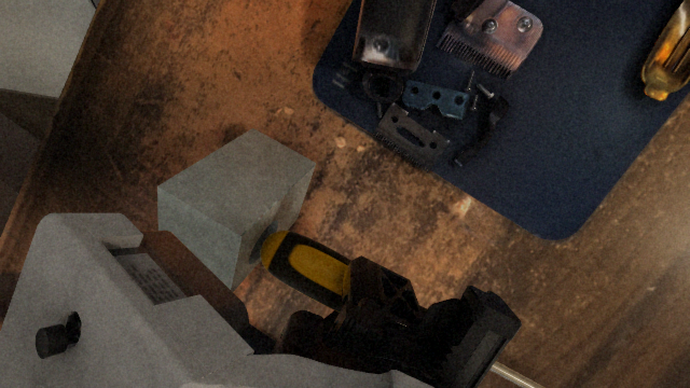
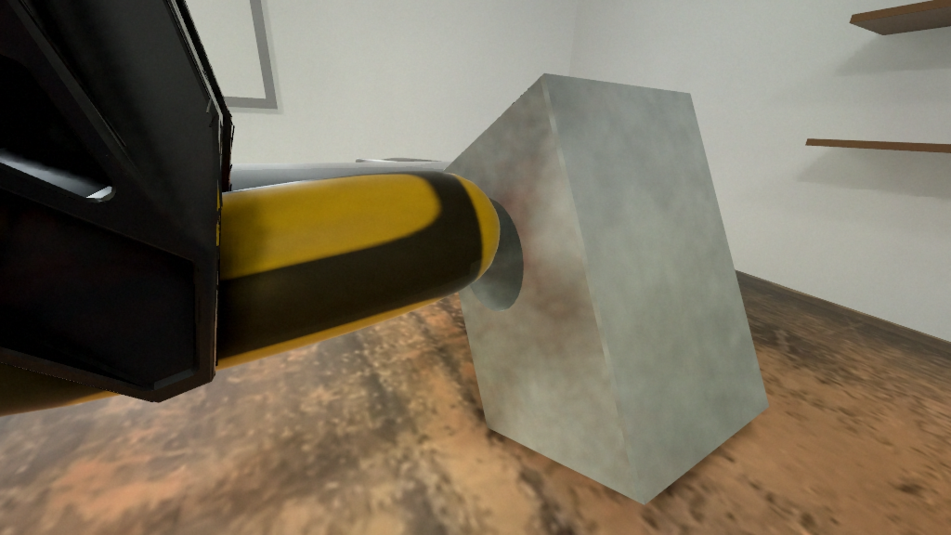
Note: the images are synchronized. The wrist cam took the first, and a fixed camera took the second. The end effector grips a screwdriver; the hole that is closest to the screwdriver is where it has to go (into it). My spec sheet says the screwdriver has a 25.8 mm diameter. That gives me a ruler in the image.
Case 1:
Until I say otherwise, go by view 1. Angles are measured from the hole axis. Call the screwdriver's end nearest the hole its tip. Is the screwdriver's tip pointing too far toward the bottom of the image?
Yes
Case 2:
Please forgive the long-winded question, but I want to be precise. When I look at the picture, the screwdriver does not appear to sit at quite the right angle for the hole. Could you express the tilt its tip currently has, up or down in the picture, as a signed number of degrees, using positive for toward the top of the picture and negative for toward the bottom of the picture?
-2°
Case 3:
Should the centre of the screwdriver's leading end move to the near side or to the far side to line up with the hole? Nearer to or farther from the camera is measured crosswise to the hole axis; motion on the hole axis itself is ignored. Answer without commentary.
Far side
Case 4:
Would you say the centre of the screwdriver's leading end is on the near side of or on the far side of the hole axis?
Near side
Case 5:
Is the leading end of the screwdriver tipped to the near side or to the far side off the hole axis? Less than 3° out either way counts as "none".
Near side
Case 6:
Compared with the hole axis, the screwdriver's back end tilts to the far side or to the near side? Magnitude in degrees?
Far side, 4°
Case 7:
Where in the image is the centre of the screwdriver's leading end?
x=263, y=242
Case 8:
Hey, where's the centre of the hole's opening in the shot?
x=264, y=242
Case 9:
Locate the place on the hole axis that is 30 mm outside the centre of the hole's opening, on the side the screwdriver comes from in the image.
x=312, y=270
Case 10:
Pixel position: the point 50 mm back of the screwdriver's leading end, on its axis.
x=351, y=289
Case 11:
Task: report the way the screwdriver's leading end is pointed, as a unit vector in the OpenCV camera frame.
[-0.88, -0.47, 0.03]
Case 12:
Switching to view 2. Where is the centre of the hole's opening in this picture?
x=487, y=255
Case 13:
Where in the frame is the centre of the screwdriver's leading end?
x=490, y=222
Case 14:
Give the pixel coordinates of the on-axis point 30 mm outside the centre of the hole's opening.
x=355, y=278
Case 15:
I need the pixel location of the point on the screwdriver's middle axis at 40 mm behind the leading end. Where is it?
x=280, y=268
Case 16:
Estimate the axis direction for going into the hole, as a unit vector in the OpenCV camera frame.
[0.86, -0.16, 0.49]
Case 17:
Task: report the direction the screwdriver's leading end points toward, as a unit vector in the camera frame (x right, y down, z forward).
[0.85, -0.24, 0.46]
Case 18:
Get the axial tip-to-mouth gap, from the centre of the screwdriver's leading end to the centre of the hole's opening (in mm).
2.3 mm
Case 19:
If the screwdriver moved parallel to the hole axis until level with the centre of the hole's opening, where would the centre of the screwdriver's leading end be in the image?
x=499, y=221
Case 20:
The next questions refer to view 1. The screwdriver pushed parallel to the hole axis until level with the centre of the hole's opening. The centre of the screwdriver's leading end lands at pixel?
x=259, y=240
